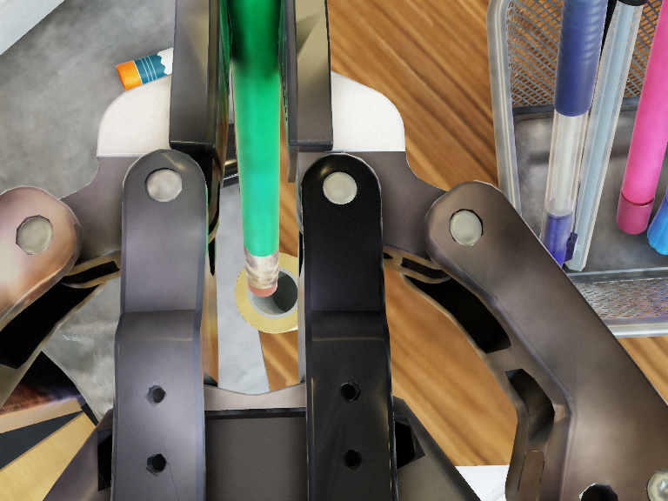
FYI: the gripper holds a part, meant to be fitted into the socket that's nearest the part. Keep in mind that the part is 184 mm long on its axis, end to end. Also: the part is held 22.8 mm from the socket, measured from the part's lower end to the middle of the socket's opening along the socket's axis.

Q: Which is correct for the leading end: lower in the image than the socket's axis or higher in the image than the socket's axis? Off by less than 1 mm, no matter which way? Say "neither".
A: higher
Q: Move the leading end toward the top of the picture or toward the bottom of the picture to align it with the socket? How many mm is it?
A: 1.7 mm down
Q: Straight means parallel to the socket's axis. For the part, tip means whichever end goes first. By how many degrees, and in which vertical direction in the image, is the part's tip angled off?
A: 25.8° down
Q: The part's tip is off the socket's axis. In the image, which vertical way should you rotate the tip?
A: Up
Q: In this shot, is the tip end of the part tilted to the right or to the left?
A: It's tilted to the left.
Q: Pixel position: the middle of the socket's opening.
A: (274, 292)
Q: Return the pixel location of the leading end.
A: (262, 285)
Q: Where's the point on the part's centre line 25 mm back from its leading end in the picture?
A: (260, 243)
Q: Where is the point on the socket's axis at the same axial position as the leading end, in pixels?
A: (260, 291)
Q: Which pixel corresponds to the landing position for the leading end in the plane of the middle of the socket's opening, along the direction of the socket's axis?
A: (276, 287)
